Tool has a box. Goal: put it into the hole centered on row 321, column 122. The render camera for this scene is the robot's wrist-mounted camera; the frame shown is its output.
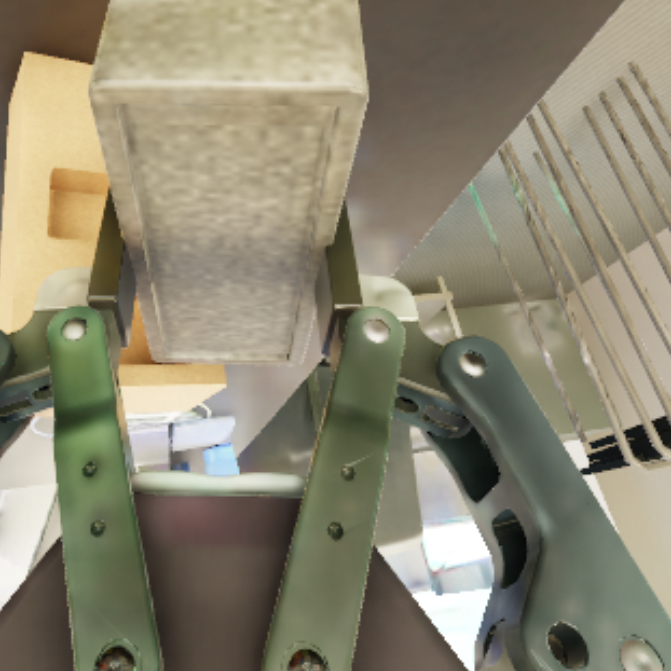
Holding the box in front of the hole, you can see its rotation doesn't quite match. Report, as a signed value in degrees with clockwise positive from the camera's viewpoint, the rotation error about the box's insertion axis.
+10.2 degrees
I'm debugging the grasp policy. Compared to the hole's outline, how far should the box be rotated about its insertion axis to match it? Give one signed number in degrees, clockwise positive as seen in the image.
-10.2°
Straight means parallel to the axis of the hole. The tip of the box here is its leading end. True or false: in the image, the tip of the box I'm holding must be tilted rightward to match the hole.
False
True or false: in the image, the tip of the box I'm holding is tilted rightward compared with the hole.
True
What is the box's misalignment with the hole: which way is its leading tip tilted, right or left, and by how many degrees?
Right, 25.6 degrees
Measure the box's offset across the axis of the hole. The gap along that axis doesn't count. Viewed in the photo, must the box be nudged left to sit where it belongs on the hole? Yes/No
Yes
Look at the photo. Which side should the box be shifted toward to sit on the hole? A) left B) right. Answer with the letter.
A
